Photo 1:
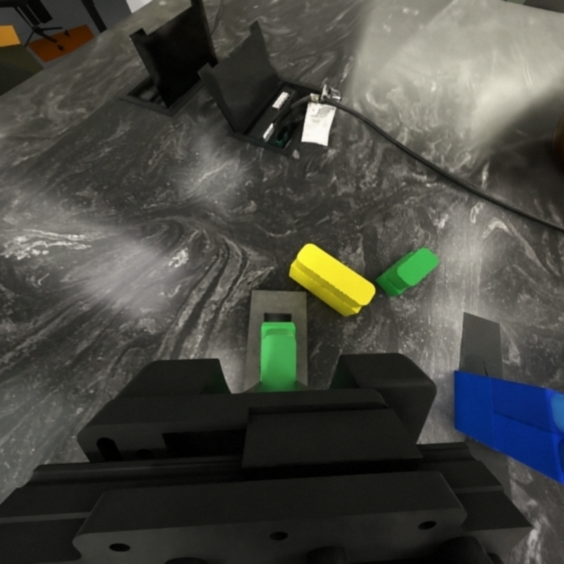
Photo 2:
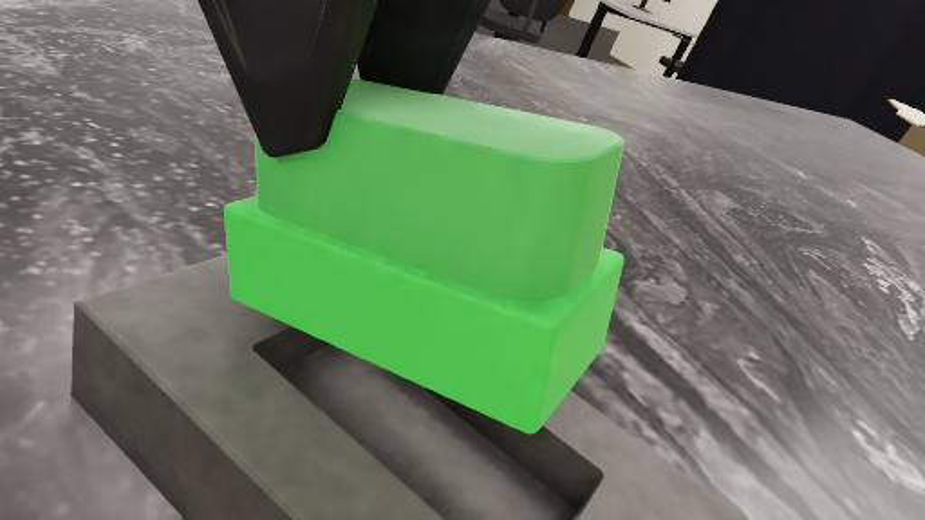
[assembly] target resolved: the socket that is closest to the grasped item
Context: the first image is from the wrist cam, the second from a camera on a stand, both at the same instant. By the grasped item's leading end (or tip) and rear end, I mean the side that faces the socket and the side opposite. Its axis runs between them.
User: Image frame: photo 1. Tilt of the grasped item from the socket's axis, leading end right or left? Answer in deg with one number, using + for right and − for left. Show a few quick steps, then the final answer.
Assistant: Leading end at [277, 353]
30 mm back along its center line: [278, 367]
If it were straight, that would be at [277, 356]
The difference has a component of 0.7 px right
At about 1.17 px/mm, that's 0.7 / 1.17 = 0.6 mm
Its rear end leans asin(0.6 / 30) = 1° that way, so its leading end points left
So: -1

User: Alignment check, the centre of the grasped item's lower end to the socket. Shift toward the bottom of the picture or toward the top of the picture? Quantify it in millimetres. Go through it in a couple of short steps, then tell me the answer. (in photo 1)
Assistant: Leading end at [277, 353], socket at [276, 342]
Gap along the axis ≈ 16.5 mm
Pushed straight in, it lands at [277, 351]
Its miss has a component of 9.5 px toward the bottom of the picture
Scale that way ≈ 0.95 px/mm
Offset = 9.5 / 0.95 = 10.0 mm
So: up, 10.0 mm

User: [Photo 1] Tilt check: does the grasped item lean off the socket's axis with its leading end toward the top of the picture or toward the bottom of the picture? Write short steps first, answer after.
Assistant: Leading end at [277, 353]
30 mm back along its center line: [278, 367]
If it were straight, that would be at [277, 356]
The difference has a component of 10.6 px toward the bottom of the picture
At about 1.28 px/mm, that's 10.6 / 1.28 = 8.3 mm
Its rear end leans asin(8.3 / 30) = 16° that way, so its leading end points toward the top of the picture
So: up

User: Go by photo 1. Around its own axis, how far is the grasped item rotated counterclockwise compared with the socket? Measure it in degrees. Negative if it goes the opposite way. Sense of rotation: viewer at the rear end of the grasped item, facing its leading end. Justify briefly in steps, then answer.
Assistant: Across its leading end, its midline runs from [262, 353] to [292, 352]
Matched to the socket, that would run from [262, 352] to [292, 353]
So it's rolled about 2° counterclockwise
So: 2

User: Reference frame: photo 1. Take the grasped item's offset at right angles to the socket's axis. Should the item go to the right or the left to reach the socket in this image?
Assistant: The left

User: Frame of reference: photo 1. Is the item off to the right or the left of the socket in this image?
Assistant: The right

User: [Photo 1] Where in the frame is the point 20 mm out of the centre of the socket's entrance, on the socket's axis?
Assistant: [276, 342]

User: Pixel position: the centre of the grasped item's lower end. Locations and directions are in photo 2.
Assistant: [414, 321]

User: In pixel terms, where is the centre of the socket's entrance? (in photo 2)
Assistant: [431, 411]

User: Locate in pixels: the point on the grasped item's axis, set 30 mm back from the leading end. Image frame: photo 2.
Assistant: [426, 162]

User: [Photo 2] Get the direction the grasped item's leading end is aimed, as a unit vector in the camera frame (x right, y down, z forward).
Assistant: [-0.10, 0.91, 0.41]

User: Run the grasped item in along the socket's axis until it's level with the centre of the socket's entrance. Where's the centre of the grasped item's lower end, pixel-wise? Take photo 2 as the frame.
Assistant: [389, 383]
